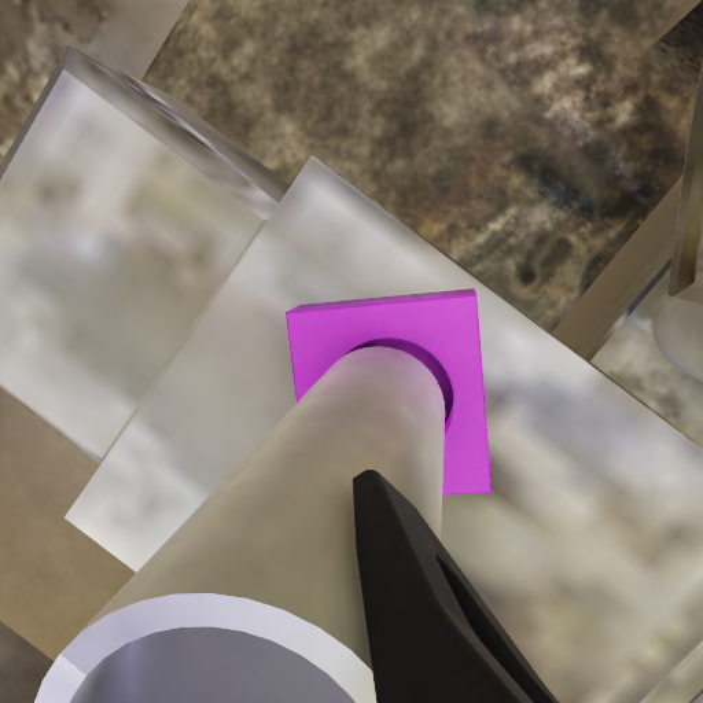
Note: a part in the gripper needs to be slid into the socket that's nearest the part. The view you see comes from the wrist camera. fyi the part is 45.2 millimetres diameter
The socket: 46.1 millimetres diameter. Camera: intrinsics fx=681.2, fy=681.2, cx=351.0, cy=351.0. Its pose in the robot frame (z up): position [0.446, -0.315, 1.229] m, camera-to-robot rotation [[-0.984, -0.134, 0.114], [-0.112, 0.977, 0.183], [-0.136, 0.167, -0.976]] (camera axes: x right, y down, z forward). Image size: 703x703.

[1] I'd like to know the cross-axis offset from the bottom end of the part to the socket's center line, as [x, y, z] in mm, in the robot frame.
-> [-2.5, -1.6, 0.0]
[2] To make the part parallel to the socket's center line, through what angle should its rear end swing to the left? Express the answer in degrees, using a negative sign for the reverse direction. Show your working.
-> Leading end at (379, 411)
50 mm back along its center line: (360, 455)
If it were straight, that would be at (361, 457)
The difference has a component of 1.3 px to the left
At about 3.62 px/mm, that's 1.3 / 3.62 = 0.4 mm
Its rear end leans asin(0.4 / 50) = 0° that way
=> 0
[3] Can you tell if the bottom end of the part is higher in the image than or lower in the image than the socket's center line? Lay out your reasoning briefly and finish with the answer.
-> Leading end at (379, 411), socket at (388, 401)
Gap along the axis ≈ 8.8 mm
Pushed straight in, it lands at (381, 404)
Its miss has a component of 3.5 px toward the bottom of the picture
Scale that way ≈ 2.71 px/mm
Offset = 3.5 / 2.71 = 1.3 mm
=> Lower
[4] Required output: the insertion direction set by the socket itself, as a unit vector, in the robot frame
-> [0.00, 0.00, -1.00]
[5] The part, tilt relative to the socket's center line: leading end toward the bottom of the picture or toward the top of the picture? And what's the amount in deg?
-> 0°
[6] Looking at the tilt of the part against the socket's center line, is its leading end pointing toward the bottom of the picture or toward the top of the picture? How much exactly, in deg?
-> 0°
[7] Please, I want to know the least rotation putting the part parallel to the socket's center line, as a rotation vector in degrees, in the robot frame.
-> [0, 0, 0]
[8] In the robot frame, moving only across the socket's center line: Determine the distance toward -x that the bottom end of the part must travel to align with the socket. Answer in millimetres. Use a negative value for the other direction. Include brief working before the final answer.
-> Move to the right ≈ 2.7 mm, along [-0.99, -0.11, 0.00]
Move toward the bottom of the picture ≈ -1.3 mm, along [-0.11, 0.99, 0.00]
x: 2.7 × -0.99 + -1.3 × -0.11 = -2.5 mm
=> +2.5
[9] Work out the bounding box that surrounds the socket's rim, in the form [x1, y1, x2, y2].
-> [325, 338, 453, 463]
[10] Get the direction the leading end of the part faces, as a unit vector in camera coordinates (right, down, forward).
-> [0.14, -0.16, 0.98]
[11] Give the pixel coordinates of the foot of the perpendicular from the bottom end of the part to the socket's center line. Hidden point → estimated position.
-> (386, 407)
